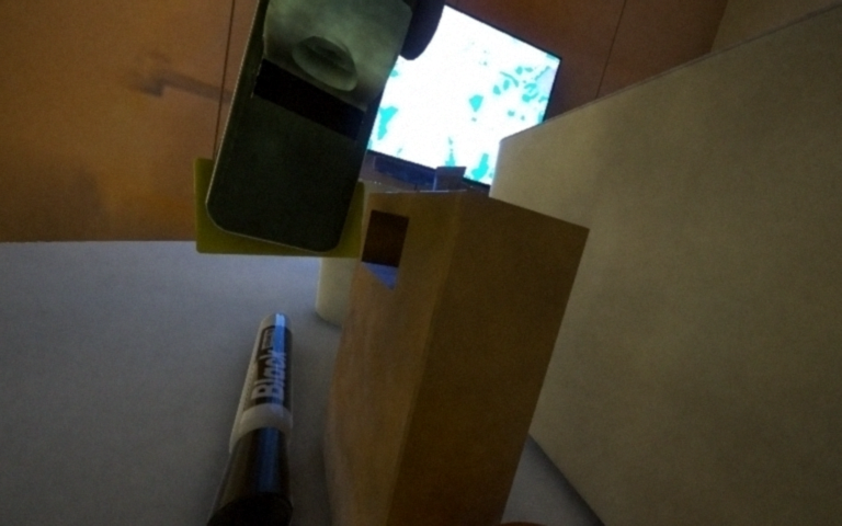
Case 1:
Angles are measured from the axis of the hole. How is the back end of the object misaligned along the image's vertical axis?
Tilted down
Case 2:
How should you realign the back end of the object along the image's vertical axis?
Tilt it up
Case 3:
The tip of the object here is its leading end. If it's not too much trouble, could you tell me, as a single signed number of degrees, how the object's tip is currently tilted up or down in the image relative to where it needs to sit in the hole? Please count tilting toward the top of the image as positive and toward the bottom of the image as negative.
+7°
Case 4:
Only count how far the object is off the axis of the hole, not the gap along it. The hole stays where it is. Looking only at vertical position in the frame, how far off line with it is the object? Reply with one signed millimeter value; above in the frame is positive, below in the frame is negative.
+5.5 mm
